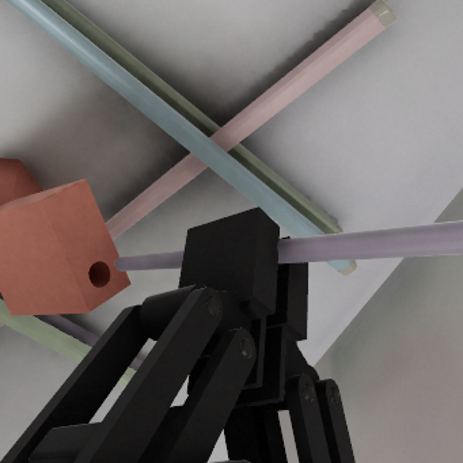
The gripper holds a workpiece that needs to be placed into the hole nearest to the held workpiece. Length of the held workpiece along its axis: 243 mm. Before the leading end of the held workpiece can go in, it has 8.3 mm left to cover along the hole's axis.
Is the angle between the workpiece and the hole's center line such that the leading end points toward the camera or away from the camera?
Toward

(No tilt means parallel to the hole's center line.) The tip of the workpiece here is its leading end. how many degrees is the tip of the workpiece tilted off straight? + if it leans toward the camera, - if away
+6°

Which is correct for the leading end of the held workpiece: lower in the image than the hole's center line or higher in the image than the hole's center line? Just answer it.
Higher

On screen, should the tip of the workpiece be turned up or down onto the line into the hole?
down

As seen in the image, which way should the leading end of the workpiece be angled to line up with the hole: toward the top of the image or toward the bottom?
bottom
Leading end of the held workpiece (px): (117, 264)
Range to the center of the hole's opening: 17.2 cm
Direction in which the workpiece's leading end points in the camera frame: [-0.76, 0.17, 0.63]
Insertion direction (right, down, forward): [-0.68, 0.20, 0.70]
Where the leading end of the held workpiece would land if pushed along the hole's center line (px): (99, 266)
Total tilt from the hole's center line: 7°
